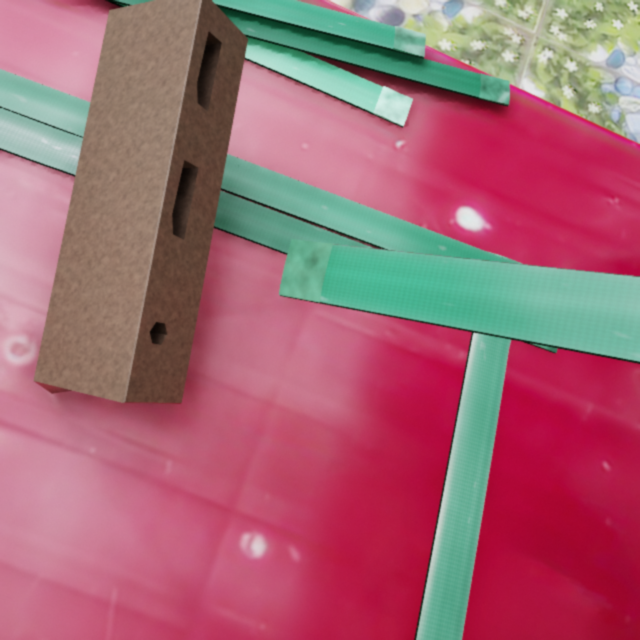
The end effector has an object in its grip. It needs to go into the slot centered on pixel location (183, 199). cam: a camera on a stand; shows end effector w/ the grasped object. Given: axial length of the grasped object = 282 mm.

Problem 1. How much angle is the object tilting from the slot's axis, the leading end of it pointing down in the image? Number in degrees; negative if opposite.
-3
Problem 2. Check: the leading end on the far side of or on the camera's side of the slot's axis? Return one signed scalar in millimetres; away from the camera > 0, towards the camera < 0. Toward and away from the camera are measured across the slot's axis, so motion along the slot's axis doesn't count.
10
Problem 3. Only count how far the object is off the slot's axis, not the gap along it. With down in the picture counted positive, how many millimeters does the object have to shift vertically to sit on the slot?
-17 mm
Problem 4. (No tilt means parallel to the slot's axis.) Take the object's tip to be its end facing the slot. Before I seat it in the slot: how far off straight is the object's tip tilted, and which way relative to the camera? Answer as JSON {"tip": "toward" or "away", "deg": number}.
{"tip": "away", "deg": 9}
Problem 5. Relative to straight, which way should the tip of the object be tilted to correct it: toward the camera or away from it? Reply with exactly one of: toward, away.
toward
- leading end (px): [285, 267]
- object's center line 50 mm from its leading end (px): [459, 292]
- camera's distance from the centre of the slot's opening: 15.9 cm
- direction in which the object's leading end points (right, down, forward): [-0.79, -0.17, 0.59]
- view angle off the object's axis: 50°
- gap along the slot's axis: 27 mm
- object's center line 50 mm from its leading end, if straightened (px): [472, 281]
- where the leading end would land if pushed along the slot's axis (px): [206, 261]
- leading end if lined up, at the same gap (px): [267, 200]
